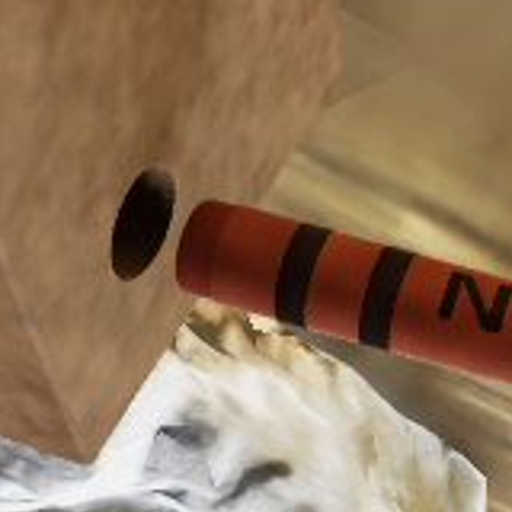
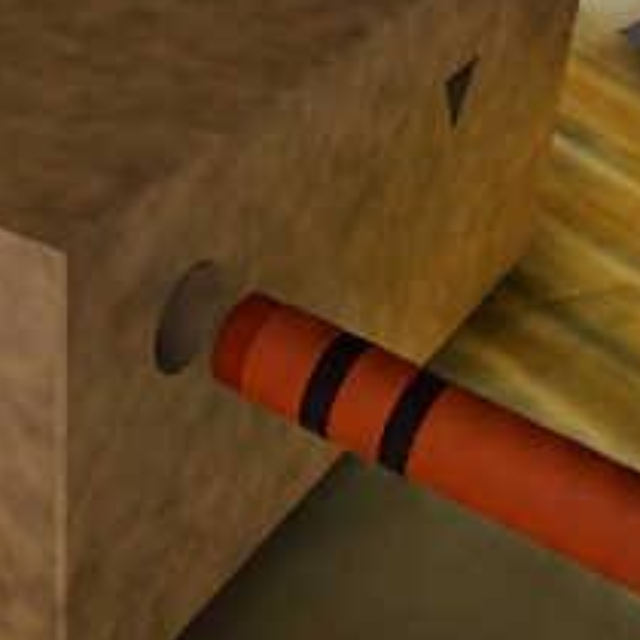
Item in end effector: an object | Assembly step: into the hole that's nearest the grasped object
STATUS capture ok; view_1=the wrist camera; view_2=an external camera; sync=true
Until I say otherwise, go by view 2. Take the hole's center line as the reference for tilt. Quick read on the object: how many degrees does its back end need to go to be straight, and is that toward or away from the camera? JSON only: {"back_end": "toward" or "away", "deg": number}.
{"back_end": "toward", "deg": 2}

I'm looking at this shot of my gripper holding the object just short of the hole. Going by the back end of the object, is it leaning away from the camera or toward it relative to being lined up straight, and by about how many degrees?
Away from the camera, 2°

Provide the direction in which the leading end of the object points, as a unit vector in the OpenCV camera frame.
[-0.89, -0.43, 0.18]

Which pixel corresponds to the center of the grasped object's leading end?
(235, 335)

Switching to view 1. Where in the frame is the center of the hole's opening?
(143, 222)

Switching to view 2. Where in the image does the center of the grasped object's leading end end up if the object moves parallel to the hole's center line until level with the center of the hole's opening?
(187, 316)

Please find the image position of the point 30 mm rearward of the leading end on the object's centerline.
(594, 511)

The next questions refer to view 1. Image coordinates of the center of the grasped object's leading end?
(193, 244)

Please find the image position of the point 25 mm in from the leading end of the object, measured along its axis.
(508, 331)

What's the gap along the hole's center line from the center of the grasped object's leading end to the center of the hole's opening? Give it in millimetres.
4.1 mm

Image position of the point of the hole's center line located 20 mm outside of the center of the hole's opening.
(389, 306)

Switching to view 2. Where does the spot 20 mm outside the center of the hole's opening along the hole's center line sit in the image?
(427, 412)

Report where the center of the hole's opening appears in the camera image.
(189, 317)

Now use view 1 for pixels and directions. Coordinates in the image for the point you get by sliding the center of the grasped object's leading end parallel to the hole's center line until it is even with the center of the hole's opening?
(142, 226)
